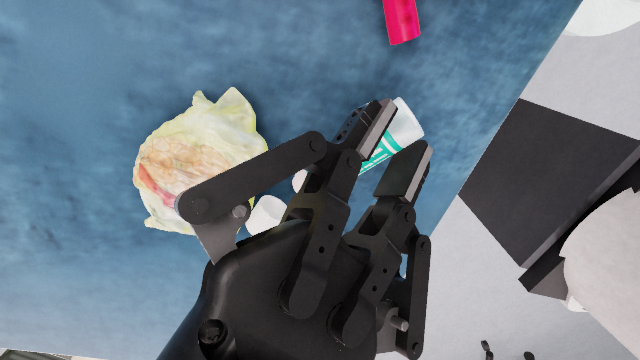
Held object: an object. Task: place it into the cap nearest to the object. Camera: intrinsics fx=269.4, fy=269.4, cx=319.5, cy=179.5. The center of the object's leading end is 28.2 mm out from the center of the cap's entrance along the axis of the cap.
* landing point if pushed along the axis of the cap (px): (280, 214)
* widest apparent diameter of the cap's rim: 30 px
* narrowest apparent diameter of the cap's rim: 17 px
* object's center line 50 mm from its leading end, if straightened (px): (346, 132)
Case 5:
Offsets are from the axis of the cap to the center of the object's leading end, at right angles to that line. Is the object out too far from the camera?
No
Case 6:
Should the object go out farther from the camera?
Yes
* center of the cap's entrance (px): (275, 207)
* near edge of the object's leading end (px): (296, 194)
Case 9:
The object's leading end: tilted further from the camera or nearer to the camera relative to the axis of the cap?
further
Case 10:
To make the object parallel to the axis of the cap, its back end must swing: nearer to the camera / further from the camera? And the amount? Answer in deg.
further, 7°
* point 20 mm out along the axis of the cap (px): (290, 189)
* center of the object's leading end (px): (301, 188)
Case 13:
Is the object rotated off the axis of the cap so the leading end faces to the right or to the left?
left
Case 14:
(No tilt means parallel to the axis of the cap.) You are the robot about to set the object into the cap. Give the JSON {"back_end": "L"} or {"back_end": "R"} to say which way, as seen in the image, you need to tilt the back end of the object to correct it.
{"back_end": "L"}
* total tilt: 17°
